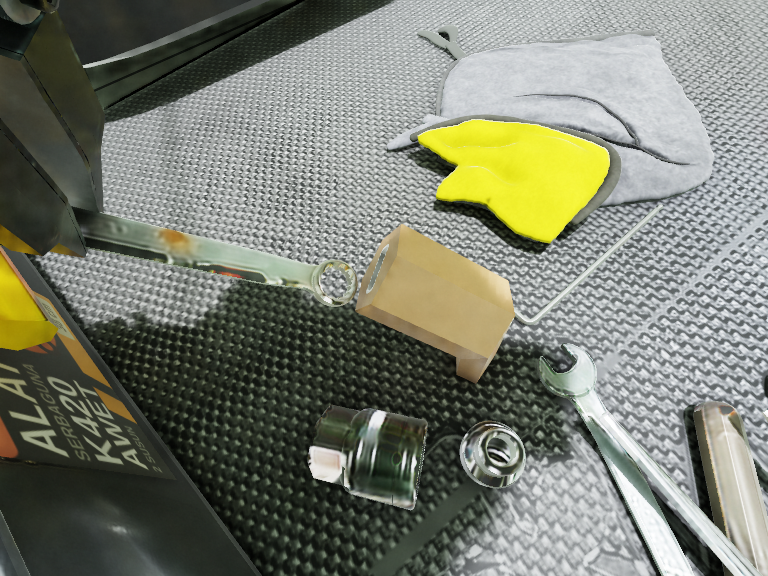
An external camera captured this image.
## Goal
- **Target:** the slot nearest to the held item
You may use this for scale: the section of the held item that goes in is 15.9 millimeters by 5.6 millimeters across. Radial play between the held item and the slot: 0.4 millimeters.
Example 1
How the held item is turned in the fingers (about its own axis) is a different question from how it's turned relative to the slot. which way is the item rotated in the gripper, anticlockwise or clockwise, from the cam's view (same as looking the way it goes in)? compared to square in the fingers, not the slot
clockwise
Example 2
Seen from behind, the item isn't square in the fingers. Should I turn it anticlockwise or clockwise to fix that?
anticlockwise
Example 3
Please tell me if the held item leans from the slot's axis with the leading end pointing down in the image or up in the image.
Up
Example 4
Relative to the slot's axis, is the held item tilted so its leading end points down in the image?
No
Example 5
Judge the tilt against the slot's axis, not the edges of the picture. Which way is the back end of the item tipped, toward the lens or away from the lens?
Toward the lens
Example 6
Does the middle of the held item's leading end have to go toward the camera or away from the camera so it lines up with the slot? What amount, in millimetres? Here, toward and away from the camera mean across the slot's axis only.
Toward, 4 mm
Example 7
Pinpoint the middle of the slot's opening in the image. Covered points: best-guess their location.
x=377, y=268
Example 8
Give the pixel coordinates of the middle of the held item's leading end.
x=355, y=288
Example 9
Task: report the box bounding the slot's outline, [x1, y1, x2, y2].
[367, 246, 387, 291]
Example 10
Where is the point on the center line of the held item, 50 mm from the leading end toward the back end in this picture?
x=198, y=249
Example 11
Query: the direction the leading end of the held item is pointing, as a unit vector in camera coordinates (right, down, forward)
[0.88, 0.23, 0.42]
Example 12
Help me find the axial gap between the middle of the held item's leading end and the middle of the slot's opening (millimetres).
3 mm
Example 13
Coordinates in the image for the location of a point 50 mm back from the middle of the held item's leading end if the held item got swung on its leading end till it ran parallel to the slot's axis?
x=212, y=221
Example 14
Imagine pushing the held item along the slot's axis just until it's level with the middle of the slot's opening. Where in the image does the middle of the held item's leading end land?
x=363, y=291
